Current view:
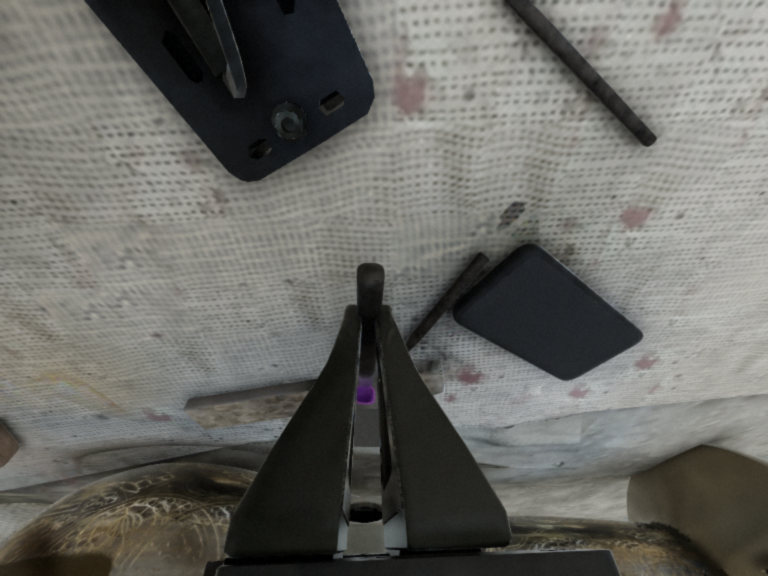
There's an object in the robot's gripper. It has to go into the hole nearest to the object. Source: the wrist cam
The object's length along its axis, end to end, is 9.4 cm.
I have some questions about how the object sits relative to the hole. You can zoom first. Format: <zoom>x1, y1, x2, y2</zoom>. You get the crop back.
<zoom>320, 310, 420, 410</zoom>
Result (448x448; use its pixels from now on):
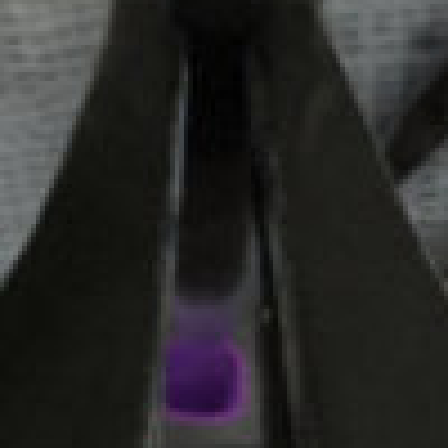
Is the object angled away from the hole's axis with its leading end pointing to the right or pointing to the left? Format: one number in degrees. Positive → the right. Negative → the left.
4
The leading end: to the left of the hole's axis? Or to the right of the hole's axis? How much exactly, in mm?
left, 0.6 mm
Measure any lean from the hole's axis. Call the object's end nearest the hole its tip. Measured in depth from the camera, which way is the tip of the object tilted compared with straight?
Away from the camera
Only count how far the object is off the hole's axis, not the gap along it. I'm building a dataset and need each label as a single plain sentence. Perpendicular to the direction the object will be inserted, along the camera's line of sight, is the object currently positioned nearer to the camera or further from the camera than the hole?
It is positioned further from the camera.
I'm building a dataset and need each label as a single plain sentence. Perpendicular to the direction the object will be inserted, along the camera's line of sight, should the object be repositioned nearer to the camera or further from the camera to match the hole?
It should be repositioned nearer to the camera.
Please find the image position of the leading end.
(204, 337)
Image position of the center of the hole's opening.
(199, 378)
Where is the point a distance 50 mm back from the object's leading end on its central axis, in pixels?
(212, 136)
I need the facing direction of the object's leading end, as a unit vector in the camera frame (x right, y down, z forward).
[-0.06, 0.63, 0.77]
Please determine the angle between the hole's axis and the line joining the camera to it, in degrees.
32°
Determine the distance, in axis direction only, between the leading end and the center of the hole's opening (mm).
4.8 mm
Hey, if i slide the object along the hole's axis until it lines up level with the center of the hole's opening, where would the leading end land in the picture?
(199, 359)
